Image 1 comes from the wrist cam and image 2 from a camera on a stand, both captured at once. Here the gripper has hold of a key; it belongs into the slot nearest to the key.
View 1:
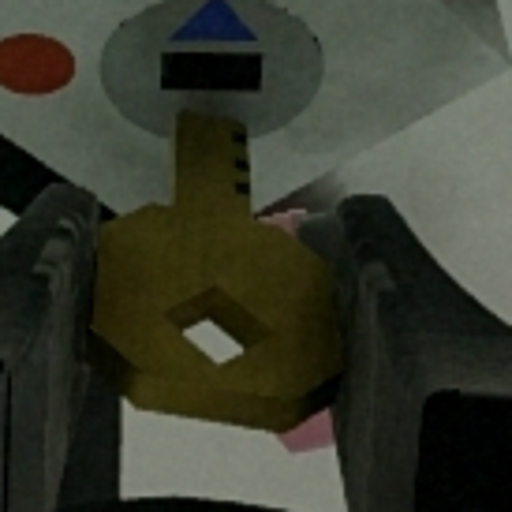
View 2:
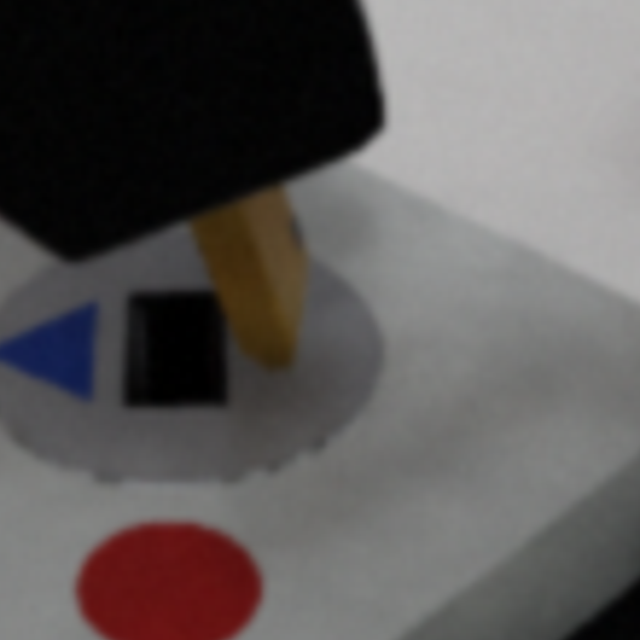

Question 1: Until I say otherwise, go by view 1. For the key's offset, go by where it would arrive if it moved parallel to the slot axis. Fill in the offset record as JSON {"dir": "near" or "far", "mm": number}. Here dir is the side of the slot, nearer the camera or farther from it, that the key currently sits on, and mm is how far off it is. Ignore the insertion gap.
{"dir": "far", "mm": 8}
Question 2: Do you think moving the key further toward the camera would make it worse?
No
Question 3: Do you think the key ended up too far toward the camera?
No
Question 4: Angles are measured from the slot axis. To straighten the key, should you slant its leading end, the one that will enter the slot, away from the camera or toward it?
toward
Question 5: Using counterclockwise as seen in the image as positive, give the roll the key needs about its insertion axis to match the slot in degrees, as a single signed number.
9
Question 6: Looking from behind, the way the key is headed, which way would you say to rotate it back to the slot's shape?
Counterclockwise.
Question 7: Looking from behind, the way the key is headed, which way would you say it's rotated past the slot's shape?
Clockwise.
